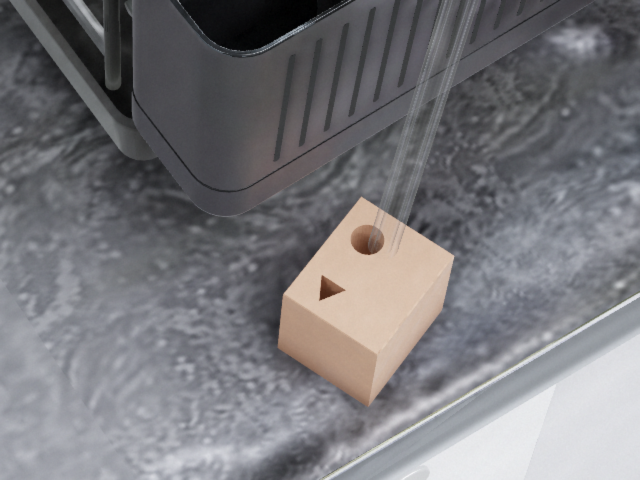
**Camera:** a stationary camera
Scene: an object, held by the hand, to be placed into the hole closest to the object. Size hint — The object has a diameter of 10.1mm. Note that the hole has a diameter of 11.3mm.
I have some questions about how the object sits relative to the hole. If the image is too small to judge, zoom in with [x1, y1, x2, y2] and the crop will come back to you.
[310, 180, 420, 290]
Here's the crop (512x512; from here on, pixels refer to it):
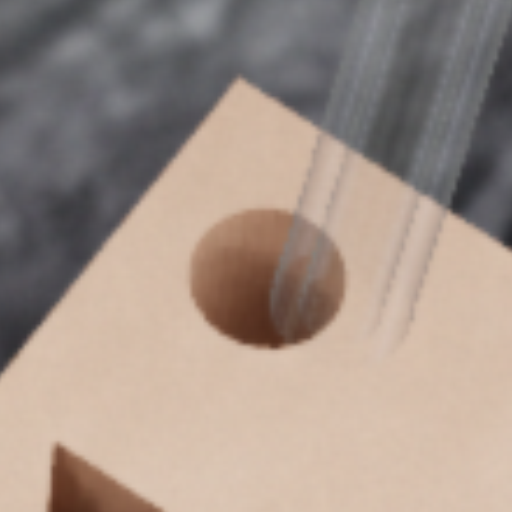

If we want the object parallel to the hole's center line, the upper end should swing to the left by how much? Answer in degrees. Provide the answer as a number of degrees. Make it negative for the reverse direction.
4

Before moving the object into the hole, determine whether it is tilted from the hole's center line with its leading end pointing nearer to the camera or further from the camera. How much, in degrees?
6° nearer

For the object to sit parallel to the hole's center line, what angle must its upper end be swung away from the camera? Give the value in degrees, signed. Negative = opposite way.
-6

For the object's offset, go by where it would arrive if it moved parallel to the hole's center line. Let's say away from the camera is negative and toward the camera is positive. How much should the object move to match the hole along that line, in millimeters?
-3.1 mm

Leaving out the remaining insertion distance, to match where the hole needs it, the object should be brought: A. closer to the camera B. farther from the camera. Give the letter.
B
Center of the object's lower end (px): (339, 309)
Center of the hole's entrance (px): (267, 278)
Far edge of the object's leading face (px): (348, 251)
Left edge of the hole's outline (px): (189, 265)
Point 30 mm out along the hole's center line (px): (299, 76)
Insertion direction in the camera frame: [-0.06, 0.46, 0.88]
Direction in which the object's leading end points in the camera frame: [-0.15, 0.54, 0.83]
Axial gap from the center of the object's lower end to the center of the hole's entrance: 2.9 mm
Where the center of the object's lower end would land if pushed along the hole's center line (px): (336, 328)
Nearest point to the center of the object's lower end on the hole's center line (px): (270, 259)
